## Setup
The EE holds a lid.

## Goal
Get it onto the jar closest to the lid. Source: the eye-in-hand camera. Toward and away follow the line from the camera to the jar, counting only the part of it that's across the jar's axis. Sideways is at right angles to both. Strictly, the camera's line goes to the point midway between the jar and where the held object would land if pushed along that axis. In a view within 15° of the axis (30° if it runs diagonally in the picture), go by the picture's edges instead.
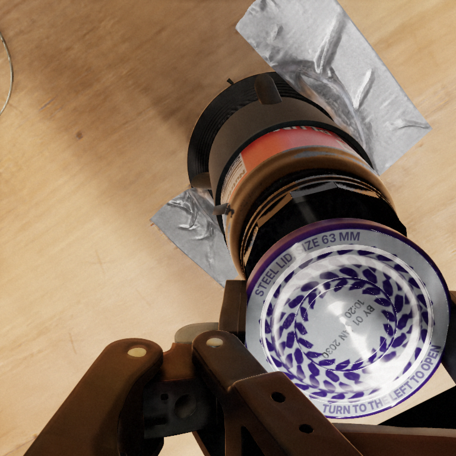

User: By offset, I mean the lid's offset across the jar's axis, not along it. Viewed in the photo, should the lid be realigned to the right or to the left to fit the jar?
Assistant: Right
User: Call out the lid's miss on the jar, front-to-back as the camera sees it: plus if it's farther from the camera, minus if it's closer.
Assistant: +7.0 mm
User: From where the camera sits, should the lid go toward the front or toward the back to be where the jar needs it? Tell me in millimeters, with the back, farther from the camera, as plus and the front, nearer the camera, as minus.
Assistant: -7.0 mm
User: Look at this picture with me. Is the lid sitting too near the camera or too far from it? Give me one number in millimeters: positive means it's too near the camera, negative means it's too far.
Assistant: -7.0 mm
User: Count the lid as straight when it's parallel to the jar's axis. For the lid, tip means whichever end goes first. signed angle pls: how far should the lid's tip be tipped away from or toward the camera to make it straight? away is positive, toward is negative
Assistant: -11°
